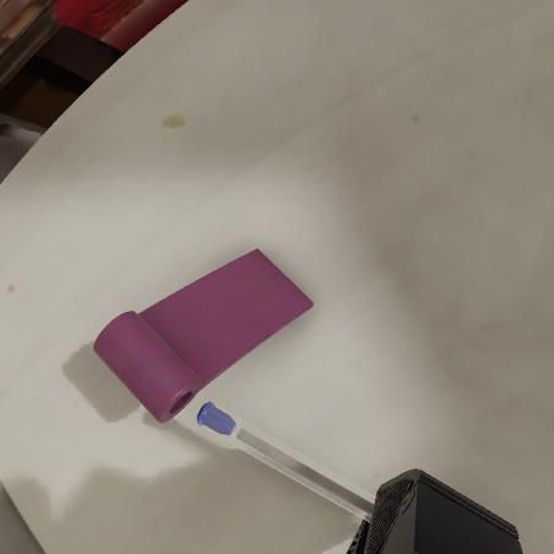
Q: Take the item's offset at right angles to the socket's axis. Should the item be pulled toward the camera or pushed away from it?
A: pulled

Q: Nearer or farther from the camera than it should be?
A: farther

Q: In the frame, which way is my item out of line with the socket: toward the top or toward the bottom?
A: top

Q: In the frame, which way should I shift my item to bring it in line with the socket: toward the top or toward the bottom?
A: bottom

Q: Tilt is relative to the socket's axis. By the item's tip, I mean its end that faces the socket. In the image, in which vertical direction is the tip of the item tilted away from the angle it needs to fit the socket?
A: Down

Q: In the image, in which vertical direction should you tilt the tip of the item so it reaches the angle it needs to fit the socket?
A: Up

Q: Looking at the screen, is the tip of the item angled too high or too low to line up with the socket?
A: Too low
